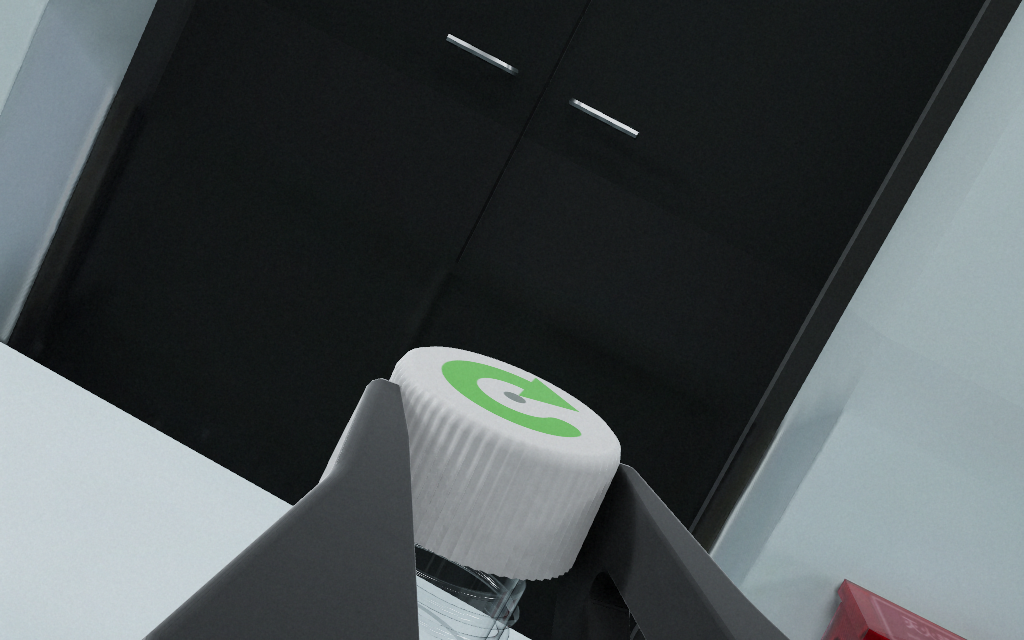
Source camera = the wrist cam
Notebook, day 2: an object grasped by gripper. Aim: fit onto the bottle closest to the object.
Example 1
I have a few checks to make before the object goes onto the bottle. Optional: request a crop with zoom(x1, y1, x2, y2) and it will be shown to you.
zoom(160, 260, 540, 640)
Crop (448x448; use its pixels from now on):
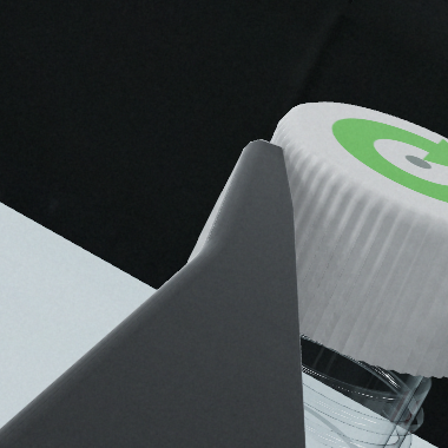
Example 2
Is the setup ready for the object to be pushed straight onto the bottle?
Not yet. Swing the object's tail end 3.5 degrees right and 3.4 degrees away from the camera, pivoting on its bottom. Move the object 2 mm left. Then push it straight on.
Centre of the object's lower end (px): (358, 296)
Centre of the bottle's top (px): (325, 327)
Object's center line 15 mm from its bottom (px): (411, 178)
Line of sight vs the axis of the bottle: 69.7 degrees
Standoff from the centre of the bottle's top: 5 mm
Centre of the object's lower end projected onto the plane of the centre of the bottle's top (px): (337, 335)
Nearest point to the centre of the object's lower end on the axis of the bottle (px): (345, 288)
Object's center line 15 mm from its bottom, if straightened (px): (419, 179)
